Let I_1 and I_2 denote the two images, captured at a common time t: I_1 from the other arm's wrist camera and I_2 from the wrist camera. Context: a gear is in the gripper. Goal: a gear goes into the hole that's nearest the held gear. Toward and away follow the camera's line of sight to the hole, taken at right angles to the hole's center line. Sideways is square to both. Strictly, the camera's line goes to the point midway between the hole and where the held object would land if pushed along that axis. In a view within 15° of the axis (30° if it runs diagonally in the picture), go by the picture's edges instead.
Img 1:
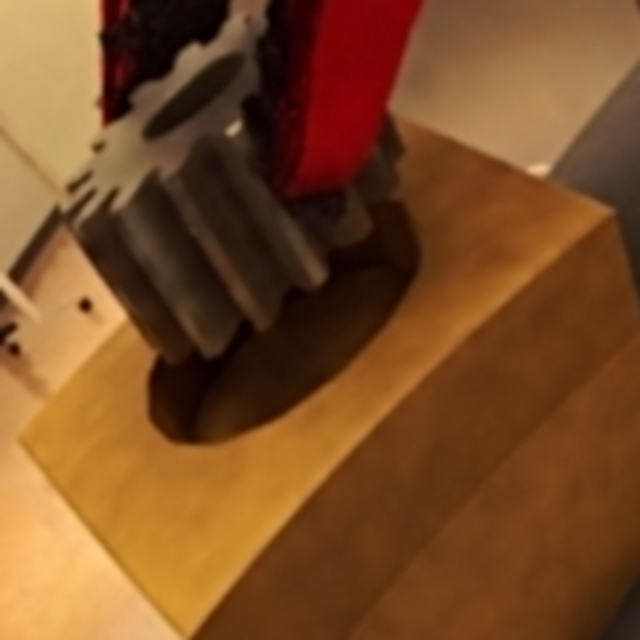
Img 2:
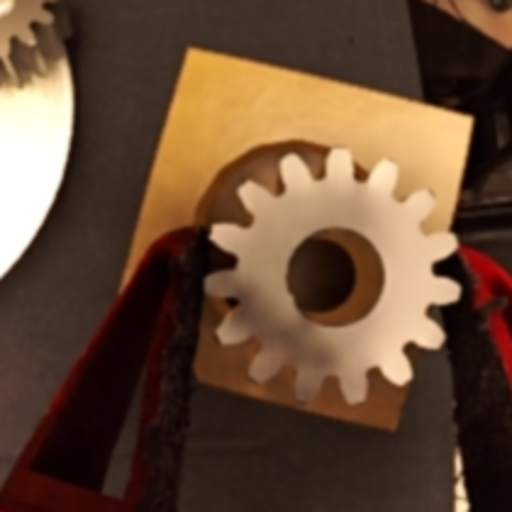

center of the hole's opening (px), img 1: x=279, y=310
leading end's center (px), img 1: x=273, y=239
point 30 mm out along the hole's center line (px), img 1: x=194, y=130
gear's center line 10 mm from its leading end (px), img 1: x=241, y=184
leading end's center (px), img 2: x=319, y=275
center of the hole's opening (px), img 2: x=292, y=241
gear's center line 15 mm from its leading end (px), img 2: x=328, y=276
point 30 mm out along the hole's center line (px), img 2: x=286, y=240
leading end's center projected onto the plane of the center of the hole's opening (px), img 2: x=318, y=274
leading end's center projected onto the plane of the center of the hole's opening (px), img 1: x=287, y=268

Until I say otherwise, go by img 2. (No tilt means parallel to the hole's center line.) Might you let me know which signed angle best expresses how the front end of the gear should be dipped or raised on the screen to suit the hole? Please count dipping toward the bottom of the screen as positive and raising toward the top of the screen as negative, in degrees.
-3°

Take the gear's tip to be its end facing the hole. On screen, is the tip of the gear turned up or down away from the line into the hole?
down

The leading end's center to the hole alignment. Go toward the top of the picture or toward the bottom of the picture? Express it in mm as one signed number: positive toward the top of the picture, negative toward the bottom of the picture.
7.0

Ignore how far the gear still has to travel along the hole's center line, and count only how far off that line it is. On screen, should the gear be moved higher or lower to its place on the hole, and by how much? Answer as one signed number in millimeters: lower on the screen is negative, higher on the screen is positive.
+7.0 mm

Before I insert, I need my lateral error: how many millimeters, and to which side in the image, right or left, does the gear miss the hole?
5.5 mm, right

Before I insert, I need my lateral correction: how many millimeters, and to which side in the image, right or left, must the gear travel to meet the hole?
5.5 mm, left

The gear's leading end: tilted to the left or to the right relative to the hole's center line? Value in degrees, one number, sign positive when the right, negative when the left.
-5

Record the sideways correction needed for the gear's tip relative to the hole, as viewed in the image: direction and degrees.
Right, 5°

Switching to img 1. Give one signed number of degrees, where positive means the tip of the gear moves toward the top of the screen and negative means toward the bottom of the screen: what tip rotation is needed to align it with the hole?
-5

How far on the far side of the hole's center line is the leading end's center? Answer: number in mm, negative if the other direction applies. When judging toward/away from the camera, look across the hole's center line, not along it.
8.2

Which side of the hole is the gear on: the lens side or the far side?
the far side
